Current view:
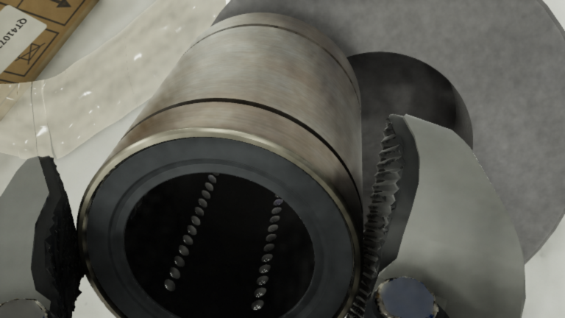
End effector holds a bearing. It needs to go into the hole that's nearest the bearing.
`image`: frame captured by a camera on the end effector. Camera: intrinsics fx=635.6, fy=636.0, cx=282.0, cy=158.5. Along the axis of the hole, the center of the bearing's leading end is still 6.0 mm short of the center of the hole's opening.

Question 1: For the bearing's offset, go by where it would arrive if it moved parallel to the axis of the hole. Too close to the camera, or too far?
Too close.
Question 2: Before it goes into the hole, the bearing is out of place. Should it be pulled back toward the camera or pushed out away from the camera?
Pushed out
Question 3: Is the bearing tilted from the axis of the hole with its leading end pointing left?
Yes
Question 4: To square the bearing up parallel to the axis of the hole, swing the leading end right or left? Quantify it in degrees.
Right, 2°
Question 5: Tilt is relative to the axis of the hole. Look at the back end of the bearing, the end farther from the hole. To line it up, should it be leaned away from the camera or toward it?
Toward it
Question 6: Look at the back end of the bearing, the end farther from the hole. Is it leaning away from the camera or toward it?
Away
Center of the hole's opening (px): [376, 145]
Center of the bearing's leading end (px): [265, 105]
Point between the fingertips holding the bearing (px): [221, 173]
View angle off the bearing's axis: 24°
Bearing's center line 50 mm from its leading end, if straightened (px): [231, 164]
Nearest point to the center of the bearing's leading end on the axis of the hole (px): [377, 152]
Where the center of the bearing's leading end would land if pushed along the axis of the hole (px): [268, 100]
